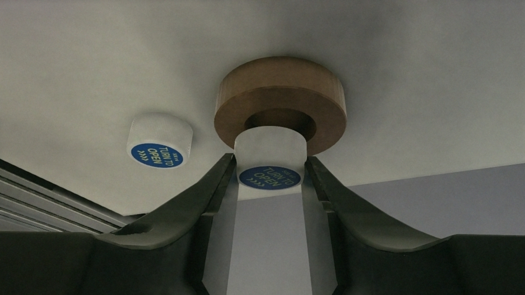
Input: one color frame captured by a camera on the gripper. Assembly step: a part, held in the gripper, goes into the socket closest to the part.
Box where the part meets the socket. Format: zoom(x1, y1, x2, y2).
zoom(180, 50, 360, 230)
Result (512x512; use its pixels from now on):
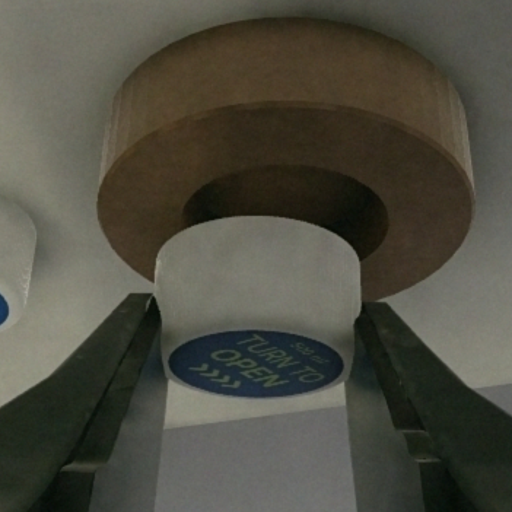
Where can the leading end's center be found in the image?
[257, 267]
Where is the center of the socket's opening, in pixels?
[284, 227]
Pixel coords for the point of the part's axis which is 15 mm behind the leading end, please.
[255, 360]
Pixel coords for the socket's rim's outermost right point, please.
[388, 228]
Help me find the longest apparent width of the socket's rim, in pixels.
209 px
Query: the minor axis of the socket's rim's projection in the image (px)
114 px
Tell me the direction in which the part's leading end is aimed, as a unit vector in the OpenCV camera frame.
[0.03, -0.89, 0.46]
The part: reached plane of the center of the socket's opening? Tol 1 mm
no
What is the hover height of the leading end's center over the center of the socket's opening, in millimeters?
5.8 mm
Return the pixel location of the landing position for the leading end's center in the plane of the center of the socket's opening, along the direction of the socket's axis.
[258, 234]
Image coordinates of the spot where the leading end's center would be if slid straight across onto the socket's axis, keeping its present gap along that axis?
[284, 260]
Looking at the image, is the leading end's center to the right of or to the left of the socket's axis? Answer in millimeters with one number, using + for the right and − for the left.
-3.9
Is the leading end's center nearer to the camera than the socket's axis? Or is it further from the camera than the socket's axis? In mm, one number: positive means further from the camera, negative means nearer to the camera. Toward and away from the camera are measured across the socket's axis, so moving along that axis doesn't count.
2.2
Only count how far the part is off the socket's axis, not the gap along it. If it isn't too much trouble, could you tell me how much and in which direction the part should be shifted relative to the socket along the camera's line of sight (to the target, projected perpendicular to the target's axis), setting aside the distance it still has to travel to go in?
2.2 mm toward the camera
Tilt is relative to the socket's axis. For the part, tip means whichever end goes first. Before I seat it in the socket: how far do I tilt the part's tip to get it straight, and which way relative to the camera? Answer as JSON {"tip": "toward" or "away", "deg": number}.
{"tip": "away", "deg": 3}
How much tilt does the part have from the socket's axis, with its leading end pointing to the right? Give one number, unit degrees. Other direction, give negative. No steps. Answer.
0
